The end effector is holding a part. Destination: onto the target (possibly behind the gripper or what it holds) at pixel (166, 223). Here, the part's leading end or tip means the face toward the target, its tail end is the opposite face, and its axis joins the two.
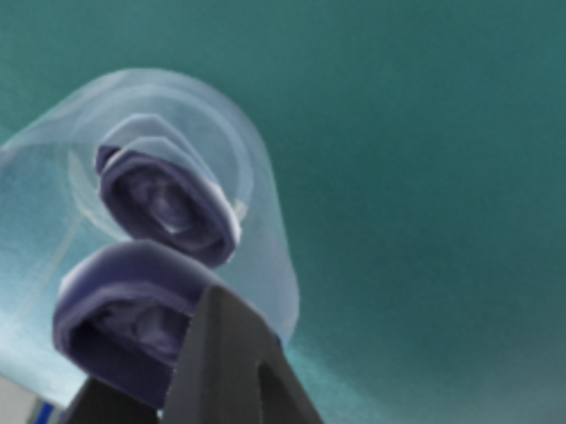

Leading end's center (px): [174, 315]
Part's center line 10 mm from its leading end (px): [173, 354]
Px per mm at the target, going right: 3.1
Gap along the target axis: 47.0 mm
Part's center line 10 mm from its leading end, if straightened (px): [163, 353]
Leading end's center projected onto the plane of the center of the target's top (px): [208, 192]
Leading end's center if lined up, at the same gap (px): [122, 341]
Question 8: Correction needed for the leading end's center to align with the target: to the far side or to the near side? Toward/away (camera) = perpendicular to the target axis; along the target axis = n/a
Far side
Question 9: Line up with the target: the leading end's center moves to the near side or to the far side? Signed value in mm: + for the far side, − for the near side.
16.3
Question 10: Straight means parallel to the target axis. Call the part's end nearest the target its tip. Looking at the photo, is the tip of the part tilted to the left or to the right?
To the left.
